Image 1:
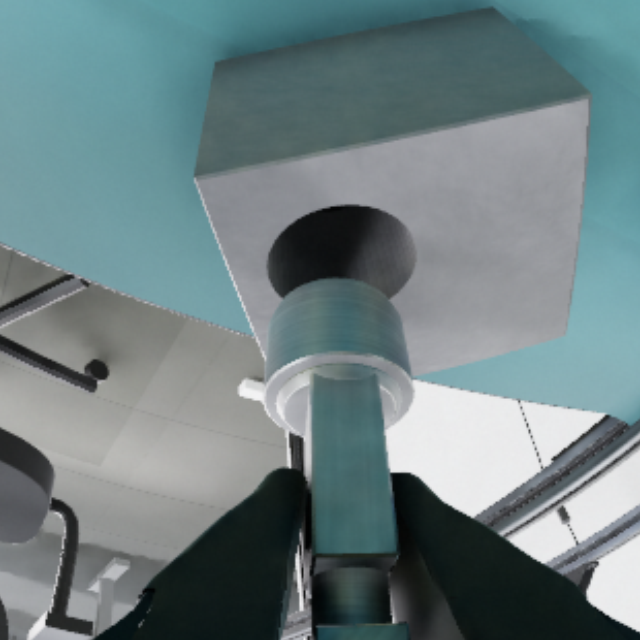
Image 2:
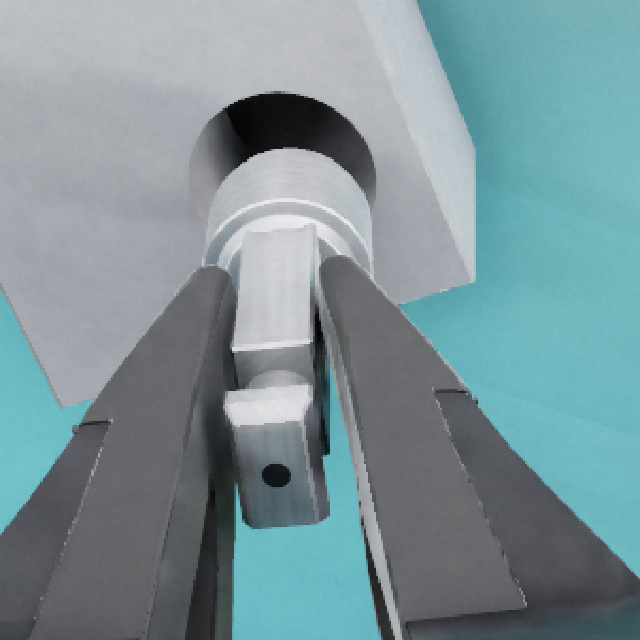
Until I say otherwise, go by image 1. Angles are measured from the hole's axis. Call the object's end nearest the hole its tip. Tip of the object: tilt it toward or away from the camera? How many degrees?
Toward, 4°

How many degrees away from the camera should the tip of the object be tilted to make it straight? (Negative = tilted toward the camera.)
-4°

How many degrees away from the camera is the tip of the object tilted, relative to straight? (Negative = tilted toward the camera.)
4°

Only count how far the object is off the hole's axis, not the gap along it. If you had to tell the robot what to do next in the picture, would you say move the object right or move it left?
I'd say move it right.

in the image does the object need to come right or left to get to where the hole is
right

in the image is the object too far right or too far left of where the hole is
too far left

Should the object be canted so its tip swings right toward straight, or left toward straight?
Left

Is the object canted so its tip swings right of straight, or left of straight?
Right

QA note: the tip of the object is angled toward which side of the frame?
Right
